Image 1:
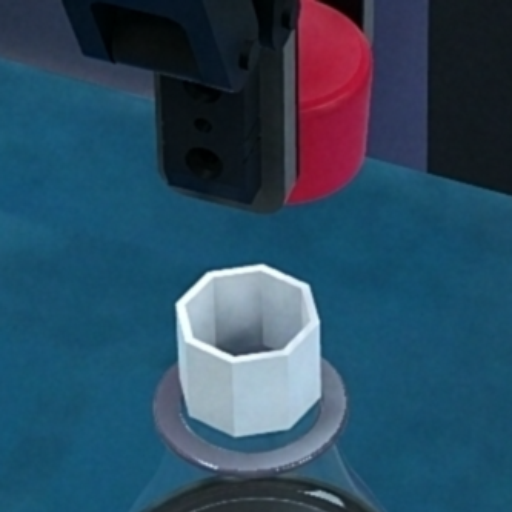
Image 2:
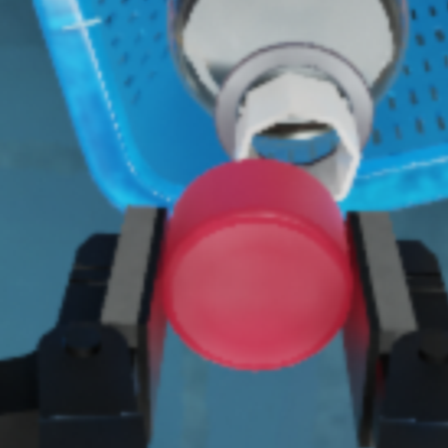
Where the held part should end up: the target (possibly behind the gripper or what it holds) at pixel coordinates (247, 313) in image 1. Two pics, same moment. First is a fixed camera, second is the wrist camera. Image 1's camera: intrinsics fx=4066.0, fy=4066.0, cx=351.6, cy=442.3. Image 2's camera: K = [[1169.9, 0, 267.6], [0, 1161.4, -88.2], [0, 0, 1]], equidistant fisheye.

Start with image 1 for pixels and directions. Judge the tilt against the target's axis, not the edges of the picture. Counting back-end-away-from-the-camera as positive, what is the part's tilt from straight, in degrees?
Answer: -2 degrees
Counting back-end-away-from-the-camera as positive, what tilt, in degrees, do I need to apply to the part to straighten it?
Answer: 2 degrees
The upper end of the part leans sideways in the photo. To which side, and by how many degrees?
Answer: Right, 4°
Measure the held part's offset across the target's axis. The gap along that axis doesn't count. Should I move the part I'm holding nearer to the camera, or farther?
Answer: I should move it nearer.
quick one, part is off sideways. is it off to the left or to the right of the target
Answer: to the right
